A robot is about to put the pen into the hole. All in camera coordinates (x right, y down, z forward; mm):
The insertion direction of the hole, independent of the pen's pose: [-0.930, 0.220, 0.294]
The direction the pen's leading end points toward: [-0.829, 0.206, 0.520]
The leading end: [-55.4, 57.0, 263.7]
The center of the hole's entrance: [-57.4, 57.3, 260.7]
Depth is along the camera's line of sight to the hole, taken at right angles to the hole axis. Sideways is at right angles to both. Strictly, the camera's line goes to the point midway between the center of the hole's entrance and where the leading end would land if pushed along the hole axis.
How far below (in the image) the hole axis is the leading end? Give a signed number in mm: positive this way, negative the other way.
0

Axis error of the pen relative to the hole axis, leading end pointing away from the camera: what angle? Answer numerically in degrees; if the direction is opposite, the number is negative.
+14

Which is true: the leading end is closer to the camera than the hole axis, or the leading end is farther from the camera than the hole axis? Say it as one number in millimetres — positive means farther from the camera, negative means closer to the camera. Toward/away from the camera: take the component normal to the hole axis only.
+3

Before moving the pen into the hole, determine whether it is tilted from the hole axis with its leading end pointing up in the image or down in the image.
up
